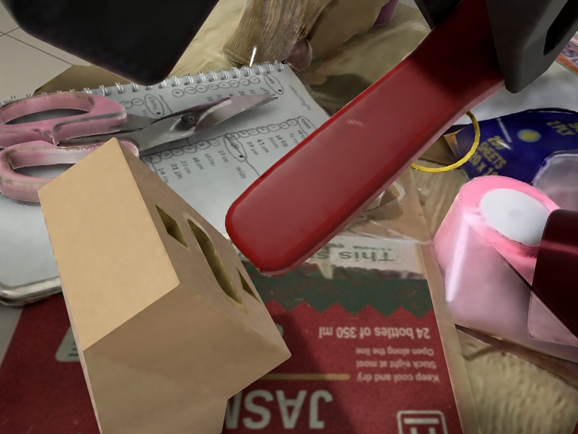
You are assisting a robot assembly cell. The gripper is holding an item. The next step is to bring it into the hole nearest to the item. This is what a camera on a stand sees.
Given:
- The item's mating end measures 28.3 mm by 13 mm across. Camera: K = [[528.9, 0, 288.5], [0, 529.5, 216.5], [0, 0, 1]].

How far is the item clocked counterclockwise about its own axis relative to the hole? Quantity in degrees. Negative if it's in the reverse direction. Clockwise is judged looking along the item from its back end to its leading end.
+17

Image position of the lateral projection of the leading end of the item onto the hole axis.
(237, 244)

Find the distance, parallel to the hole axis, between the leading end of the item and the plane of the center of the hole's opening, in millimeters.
8.7 mm

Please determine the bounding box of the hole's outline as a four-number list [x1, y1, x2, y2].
[184, 214, 245, 307]

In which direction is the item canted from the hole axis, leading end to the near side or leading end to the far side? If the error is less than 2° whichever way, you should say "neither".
near side

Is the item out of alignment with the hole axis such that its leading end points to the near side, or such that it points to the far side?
near side

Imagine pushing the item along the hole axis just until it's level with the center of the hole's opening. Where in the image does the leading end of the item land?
(220, 270)

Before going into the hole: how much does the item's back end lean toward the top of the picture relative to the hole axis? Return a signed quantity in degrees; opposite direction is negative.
+7

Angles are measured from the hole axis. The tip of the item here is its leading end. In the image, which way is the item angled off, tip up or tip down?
Tip down

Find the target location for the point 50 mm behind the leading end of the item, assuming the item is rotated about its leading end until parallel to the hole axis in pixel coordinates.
(378, 161)

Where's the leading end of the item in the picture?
(243, 254)

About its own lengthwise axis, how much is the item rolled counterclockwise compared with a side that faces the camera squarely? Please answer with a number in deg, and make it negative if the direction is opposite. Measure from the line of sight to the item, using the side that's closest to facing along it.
-17

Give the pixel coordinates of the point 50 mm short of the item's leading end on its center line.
(365, 146)

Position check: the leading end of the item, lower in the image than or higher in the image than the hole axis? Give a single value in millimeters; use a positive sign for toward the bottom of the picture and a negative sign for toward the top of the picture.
+3.5

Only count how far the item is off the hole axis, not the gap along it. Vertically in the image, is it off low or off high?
Low

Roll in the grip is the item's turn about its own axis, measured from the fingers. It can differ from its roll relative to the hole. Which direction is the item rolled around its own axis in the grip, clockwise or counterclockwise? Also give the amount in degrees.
counterclockwise, 13°

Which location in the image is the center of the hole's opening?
(214, 260)

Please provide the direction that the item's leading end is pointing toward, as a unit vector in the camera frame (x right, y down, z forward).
[-0.75, 0.66, -0.01]

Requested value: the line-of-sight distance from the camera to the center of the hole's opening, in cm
16.6 cm
